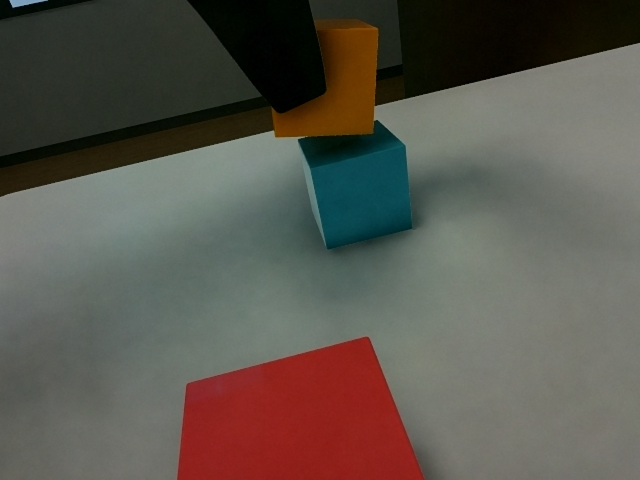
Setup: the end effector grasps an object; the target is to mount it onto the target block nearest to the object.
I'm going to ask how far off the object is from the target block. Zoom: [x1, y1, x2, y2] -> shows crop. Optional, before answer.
[150, 0, 450, 300]
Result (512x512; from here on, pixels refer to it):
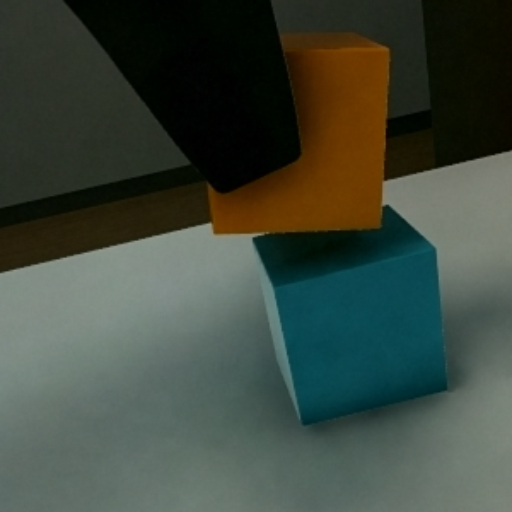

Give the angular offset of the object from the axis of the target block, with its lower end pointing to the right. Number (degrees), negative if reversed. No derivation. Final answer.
-10

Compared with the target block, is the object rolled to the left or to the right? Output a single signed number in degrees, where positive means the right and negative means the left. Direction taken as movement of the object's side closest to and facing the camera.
-3

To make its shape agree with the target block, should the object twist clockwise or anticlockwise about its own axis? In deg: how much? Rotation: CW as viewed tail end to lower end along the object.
anticlockwise, 3 degrees

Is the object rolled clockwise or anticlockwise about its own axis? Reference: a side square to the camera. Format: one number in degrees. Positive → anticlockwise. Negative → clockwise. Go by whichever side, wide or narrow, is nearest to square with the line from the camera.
7

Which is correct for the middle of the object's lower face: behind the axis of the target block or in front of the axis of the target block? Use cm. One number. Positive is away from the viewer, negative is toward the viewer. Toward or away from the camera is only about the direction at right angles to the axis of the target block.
0.53

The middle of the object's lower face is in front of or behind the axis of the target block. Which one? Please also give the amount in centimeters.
behind, 0.53 cm
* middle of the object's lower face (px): [288, 209]
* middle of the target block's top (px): [336, 241]
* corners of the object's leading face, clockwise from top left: [207, 192], [350, 187], [381, 229], [212, 236]
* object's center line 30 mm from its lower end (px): [287, 85]
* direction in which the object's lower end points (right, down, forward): [0.00, 0.87, 0.50]
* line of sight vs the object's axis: 74 degrees
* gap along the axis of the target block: 0.88 cm
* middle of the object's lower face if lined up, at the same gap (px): [331, 207]
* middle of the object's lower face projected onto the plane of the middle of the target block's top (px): [294, 241]
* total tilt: 10 degrees
